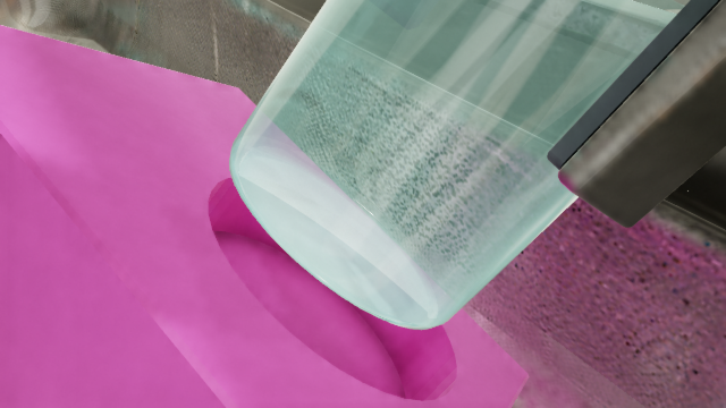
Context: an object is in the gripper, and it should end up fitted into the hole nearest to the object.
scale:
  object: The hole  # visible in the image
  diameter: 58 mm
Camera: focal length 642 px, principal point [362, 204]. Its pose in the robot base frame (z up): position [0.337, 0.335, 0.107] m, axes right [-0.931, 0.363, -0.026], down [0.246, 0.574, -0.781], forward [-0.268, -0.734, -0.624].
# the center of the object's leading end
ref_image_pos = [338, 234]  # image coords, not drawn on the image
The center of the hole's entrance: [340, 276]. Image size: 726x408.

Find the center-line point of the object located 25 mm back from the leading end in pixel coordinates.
[424, 131]
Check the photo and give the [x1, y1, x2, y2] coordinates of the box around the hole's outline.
[208, 177, 456, 400]
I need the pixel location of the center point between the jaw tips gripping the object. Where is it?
[467, 79]
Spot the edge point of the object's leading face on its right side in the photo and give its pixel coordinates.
[439, 320]
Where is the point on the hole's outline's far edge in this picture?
[368, 239]
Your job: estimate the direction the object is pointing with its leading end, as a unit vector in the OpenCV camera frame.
[-0.62, 0.74, 0.26]
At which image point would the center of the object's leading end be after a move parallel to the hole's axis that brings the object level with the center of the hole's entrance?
[317, 259]
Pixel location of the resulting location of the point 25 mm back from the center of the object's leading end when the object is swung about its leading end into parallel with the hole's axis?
[423, 131]
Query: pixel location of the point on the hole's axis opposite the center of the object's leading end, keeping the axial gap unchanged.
[361, 252]
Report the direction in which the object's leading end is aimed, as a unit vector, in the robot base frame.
[0.69, 0.01, -0.73]
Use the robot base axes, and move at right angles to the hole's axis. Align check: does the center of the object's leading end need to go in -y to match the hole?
No
